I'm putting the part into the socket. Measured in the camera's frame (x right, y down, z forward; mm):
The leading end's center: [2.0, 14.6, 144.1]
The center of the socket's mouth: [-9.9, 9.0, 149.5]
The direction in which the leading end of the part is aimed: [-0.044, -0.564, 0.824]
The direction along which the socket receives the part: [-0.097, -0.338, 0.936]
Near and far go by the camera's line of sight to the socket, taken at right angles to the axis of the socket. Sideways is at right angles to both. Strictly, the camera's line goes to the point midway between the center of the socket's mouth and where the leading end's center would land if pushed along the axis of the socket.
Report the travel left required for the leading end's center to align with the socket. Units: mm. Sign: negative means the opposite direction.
10.5
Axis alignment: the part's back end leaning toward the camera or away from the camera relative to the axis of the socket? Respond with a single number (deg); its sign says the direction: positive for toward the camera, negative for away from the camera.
-14
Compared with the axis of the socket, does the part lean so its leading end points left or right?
right
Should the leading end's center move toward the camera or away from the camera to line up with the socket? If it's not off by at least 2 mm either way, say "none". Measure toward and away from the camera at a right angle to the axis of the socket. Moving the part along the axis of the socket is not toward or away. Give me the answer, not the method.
toward
